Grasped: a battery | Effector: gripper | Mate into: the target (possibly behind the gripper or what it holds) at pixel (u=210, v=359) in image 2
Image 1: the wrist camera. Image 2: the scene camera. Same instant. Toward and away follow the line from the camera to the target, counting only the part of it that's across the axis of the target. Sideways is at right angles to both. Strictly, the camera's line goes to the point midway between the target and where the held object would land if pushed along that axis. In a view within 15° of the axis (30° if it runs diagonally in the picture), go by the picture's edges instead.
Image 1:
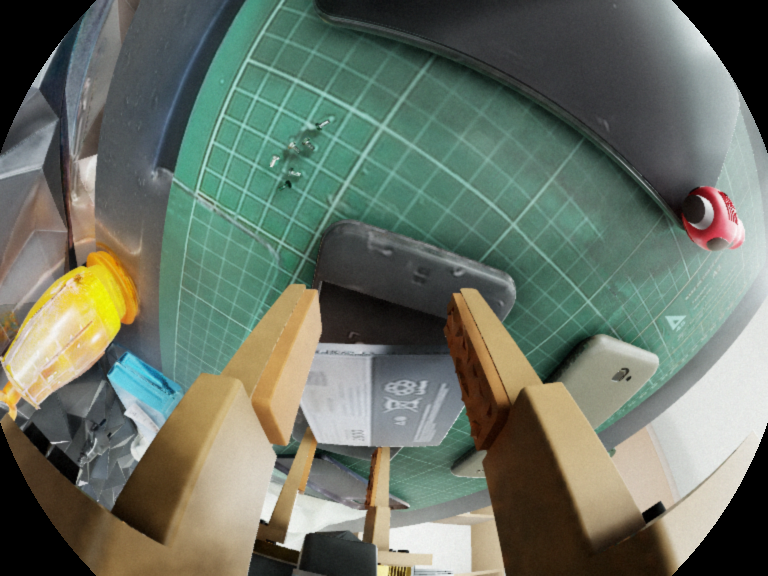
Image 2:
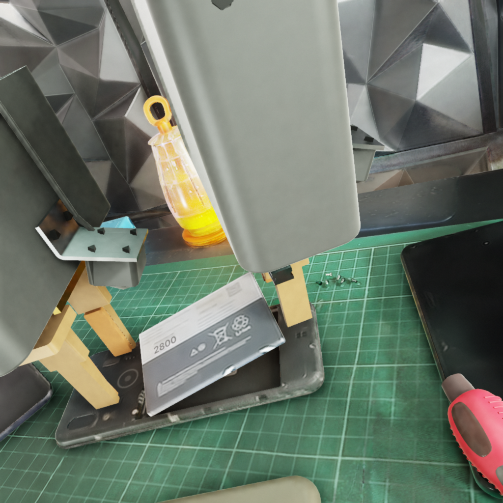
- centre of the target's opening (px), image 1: (376, 379)
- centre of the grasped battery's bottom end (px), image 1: (381, 406)
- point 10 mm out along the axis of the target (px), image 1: (373, 398)
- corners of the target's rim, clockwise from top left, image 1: (319, 279), (491, 331), (411, 435), (298, 406)
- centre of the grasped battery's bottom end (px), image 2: (207, 339)
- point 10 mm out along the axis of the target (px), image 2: (203, 346)
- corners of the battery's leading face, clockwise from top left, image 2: (142, 337), (255, 273), (286, 342), (149, 418)
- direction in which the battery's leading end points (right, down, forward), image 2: [0.43, 0.69, 0.58]
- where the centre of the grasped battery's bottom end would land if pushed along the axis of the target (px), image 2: (218, 360)
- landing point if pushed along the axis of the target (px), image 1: (385, 374)

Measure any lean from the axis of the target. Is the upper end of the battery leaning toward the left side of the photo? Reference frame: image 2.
Yes

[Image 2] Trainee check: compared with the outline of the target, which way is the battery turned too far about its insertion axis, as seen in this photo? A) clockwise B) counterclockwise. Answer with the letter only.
B

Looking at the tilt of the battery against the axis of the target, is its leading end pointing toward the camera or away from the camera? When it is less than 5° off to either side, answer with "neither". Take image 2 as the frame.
neither

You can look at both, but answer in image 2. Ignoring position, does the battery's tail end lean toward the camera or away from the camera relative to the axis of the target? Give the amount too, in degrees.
3.9° toward

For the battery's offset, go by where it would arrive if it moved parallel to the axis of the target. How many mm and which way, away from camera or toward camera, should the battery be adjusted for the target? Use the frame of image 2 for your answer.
4.2 mm away from the camera.

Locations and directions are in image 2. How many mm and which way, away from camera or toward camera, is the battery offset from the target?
4.2 mm toward the camera.

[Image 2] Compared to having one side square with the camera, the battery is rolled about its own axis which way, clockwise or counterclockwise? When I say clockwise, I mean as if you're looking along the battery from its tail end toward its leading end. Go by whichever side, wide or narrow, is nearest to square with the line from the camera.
clockwise
